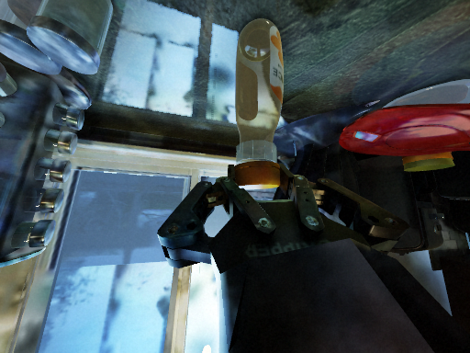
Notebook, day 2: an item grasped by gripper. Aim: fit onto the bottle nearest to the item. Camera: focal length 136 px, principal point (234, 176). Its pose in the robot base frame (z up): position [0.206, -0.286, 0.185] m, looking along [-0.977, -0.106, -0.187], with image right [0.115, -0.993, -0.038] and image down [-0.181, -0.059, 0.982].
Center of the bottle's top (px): (255, 164)
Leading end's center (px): (255, 167)
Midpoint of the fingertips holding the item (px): (254, 169)
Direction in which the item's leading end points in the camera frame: [-0.02, -0.98, 0.20]
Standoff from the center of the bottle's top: 4 mm
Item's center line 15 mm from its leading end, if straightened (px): (255, 180)
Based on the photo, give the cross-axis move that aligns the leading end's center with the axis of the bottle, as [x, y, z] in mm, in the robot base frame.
[-0.1, -0.1, 0.0]
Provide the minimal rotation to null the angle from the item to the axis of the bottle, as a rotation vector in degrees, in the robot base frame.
[-3, -1, 0]
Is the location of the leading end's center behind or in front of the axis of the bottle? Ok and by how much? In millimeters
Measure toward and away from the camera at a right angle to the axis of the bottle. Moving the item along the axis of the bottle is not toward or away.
Unclear from this view: somewhere between 6 mm in front and 13 mm behind. A closer look or another angle would help.
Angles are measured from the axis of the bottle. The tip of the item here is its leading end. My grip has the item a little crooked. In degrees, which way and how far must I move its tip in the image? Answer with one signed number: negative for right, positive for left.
-3°
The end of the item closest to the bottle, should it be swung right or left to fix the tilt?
It should be swung right.
